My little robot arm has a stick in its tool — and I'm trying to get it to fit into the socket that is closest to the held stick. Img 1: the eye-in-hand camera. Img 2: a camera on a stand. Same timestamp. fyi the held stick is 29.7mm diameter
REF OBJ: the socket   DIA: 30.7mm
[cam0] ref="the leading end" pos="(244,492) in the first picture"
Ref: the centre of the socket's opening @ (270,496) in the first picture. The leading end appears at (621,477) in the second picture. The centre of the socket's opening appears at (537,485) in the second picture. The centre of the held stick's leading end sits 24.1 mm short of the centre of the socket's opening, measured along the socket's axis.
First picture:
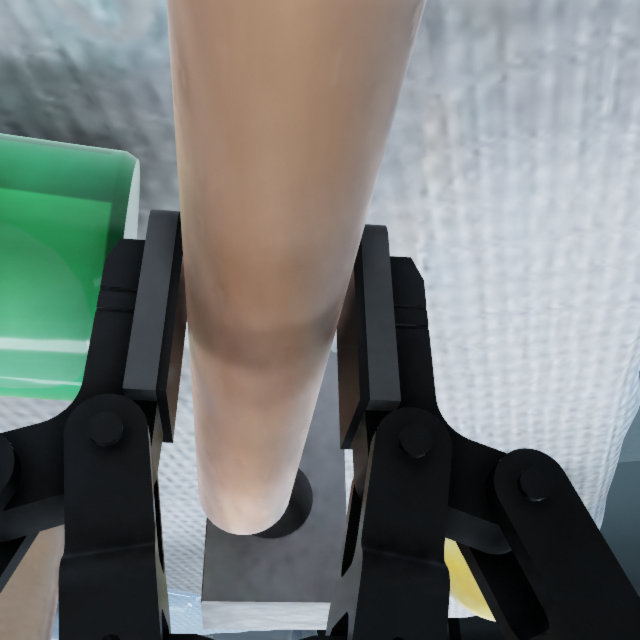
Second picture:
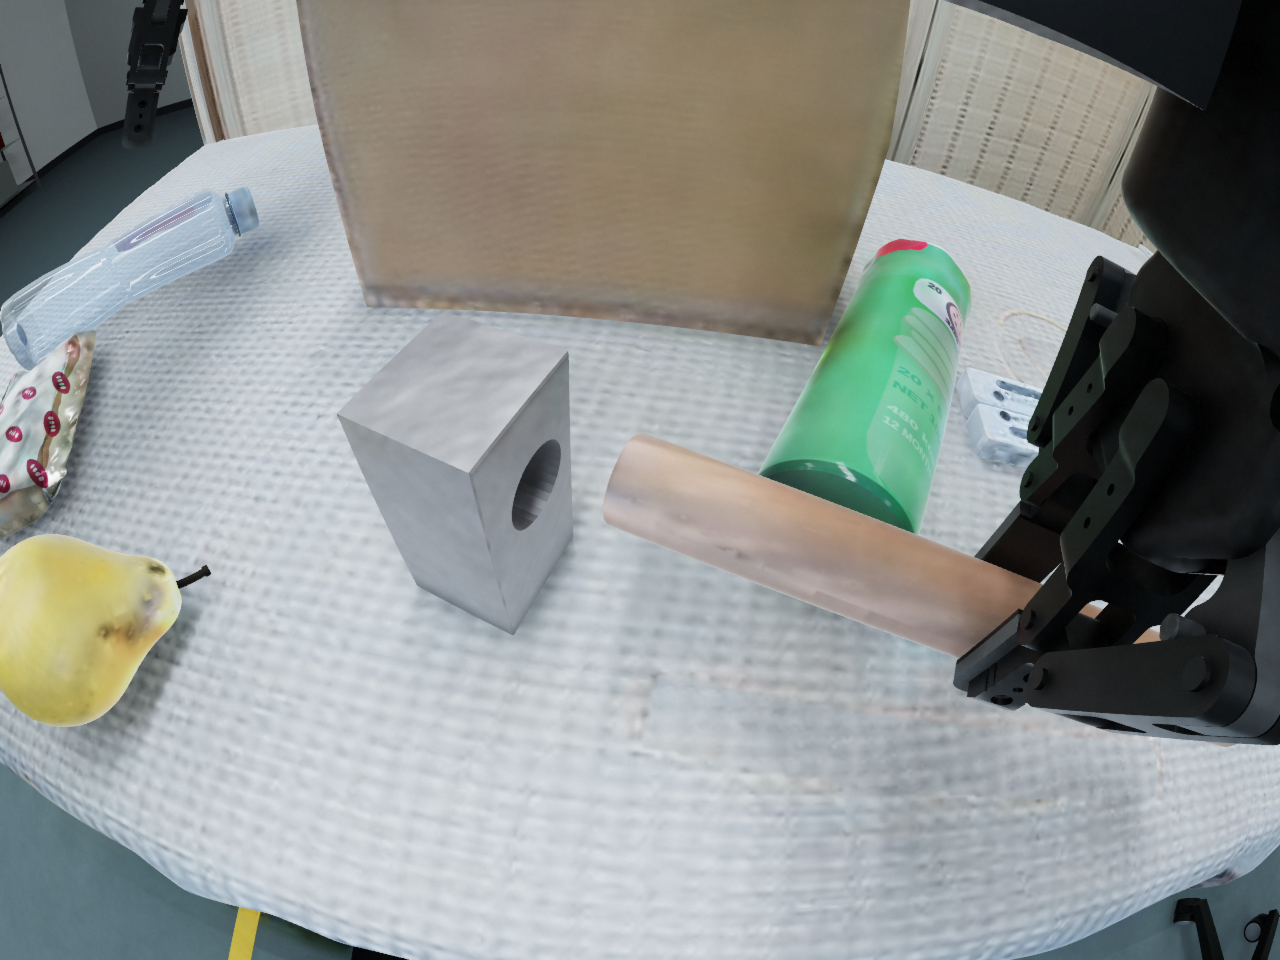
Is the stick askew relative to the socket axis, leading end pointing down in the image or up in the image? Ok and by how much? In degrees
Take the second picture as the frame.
1° down

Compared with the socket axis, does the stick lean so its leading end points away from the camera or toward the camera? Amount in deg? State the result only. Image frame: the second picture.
1° away

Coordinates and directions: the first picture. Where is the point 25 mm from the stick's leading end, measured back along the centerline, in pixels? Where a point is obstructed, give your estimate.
(247,466)

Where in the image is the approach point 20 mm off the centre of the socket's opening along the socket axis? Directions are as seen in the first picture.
(274,477)

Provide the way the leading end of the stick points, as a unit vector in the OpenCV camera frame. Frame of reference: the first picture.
[-0.12, 0.51, 0.85]

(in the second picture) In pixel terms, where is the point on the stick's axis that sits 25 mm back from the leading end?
(699,506)

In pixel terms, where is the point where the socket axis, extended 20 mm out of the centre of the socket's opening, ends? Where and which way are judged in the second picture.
(594,509)

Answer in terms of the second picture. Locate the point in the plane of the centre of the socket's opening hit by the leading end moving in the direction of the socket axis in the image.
(551,449)

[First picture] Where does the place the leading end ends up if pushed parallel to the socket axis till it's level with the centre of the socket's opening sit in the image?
(242,514)
